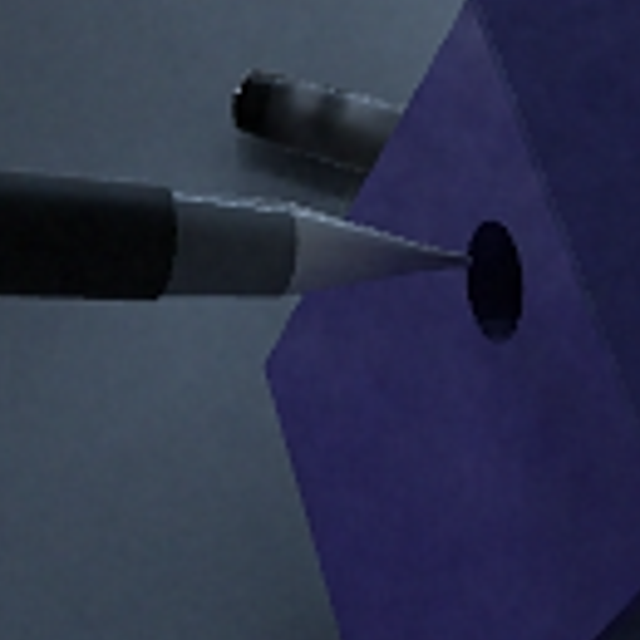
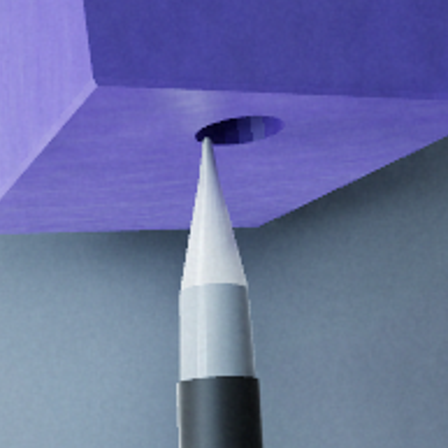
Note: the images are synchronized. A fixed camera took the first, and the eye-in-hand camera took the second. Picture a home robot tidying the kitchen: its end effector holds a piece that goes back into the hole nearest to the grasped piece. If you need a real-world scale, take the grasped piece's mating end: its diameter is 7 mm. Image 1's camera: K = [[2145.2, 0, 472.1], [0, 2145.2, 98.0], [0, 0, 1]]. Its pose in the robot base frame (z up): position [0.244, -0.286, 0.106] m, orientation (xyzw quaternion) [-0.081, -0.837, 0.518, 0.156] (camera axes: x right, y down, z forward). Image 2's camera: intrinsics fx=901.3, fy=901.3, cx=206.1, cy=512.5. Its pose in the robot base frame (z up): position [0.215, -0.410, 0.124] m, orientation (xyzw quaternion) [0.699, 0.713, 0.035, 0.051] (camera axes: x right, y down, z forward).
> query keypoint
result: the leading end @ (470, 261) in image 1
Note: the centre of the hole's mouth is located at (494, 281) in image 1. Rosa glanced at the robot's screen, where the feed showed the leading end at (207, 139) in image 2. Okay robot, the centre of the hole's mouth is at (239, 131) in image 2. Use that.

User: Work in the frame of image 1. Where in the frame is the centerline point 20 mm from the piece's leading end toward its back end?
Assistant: (212, 245)
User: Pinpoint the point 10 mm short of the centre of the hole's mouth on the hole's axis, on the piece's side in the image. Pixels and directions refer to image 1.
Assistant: (368, 292)
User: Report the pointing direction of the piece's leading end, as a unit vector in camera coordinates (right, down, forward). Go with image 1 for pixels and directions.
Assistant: [0.89, 0.09, 0.44]
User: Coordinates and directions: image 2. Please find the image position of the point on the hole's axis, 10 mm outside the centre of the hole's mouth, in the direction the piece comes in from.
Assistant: (251, 234)
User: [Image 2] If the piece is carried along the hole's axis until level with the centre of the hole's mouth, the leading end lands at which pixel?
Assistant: (207, 136)
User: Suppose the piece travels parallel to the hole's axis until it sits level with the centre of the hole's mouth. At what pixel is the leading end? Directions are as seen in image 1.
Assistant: (474, 261)
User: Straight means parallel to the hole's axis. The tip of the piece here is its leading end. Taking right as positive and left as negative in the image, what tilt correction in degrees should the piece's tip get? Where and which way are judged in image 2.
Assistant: -4°
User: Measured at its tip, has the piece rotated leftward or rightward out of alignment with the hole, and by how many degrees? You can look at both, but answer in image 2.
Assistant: Rightward, 4°
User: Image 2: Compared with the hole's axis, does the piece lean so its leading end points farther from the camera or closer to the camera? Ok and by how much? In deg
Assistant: 6 degrees farther
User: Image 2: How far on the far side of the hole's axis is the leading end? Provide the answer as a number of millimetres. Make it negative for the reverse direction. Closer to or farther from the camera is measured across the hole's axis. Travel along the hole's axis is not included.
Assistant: 0.1
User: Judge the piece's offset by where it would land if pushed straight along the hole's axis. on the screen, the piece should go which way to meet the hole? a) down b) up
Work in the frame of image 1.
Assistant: a
